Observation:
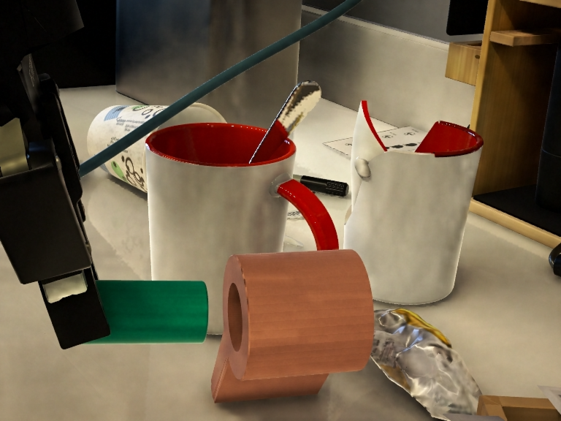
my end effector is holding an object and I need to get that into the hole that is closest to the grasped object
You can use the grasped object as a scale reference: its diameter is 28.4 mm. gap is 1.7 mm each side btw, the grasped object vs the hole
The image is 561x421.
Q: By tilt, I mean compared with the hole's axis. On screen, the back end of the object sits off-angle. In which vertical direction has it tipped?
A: Up
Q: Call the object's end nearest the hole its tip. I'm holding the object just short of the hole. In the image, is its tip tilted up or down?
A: Down
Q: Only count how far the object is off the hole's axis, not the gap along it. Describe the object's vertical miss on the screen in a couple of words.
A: Too far up
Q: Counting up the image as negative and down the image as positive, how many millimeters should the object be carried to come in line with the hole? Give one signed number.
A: +3.3 mm
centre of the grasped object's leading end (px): (203,312)
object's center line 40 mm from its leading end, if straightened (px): (114,317)
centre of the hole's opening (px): (234,317)
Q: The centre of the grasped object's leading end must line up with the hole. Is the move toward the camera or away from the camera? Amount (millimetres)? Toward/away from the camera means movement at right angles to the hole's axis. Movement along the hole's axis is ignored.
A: Hard to tell from this view: probably between 4.0 mm toward and 7.0 mm away. A closer look or another angle would help.
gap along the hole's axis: 14.9 mm
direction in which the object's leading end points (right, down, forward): [0.97, 0.03, 0.24]
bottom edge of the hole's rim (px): (236,352)
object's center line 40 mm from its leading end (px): (114,311)
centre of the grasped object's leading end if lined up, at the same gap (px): (202,319)
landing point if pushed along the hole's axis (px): (235,310)
